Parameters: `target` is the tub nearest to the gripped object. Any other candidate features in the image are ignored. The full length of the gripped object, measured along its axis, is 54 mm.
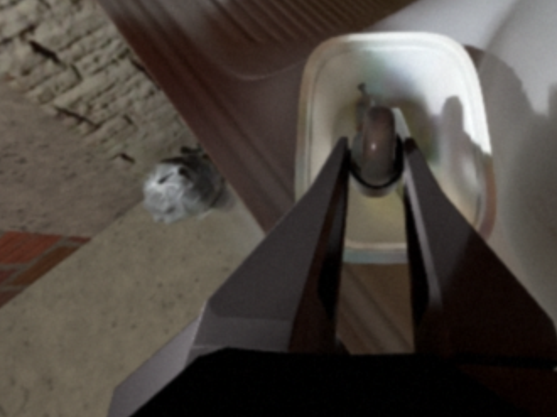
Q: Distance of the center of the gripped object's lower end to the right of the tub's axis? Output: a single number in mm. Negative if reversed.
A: -4.3
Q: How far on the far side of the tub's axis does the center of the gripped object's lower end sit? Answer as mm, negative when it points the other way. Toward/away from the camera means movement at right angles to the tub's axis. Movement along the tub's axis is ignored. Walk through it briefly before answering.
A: Bottom at (374, 172), tub at (391, 133)
Gap along the axis ≈ 2.3 mm
Pushed straight in, it lands at (374, 173)
Its miss has a component of 42.7 px to the near side
Scale that way ≈ 2.04 px/mm
Offset = 42.7 / 2.04 = 20.9 mm
=> -20.9
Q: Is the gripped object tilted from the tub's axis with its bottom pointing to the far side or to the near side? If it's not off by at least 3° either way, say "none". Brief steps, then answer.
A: If it were straight, the gripped object would be seen about 15° from end-on
It's seen about 14° from end-on
Its rear end leans 15 - 14 = 1° to the near side, so its bottom points to the far side
=> none
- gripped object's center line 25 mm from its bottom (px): (376, 156)
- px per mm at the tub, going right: 2.1
